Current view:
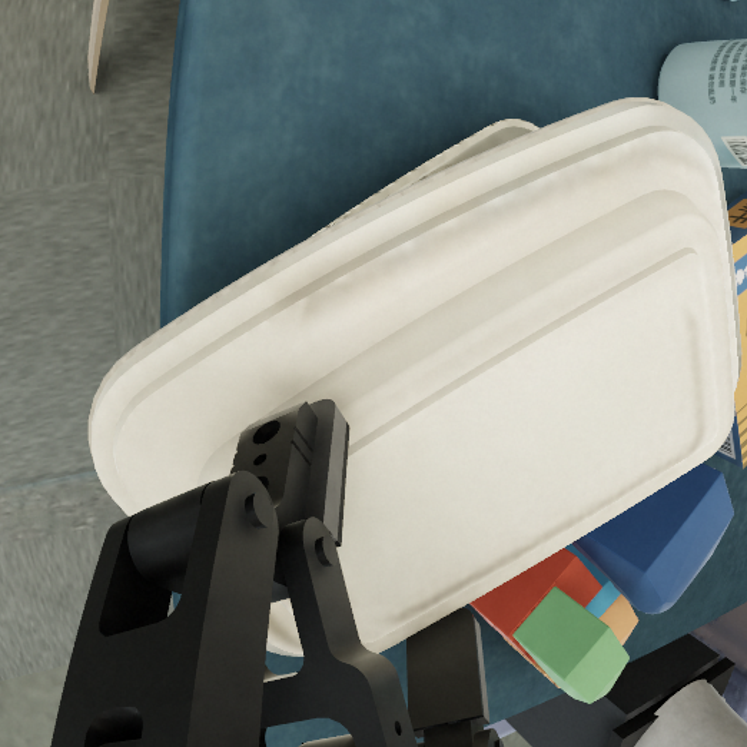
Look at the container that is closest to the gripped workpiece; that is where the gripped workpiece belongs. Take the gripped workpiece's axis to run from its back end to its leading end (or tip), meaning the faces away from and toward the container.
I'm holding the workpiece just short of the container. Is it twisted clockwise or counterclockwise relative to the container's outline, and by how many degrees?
Clockwise, 4 degrees.
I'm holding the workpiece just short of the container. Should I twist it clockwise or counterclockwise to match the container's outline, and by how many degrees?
Counterclockwise, 4 degrees.
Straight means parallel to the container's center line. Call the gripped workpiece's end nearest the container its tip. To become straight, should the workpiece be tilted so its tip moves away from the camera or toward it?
It should be tilted so its tip moves toward the camera.
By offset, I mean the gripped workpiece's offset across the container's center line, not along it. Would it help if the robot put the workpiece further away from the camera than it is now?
Yes
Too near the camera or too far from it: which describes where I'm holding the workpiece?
Too near the camera.
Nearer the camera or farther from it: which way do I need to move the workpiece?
Farther from it.
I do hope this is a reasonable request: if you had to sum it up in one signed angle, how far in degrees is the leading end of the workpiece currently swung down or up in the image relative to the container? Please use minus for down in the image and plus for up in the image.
+13°
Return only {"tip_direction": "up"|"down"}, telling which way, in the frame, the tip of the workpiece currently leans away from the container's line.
{"tip_direction": "up"}
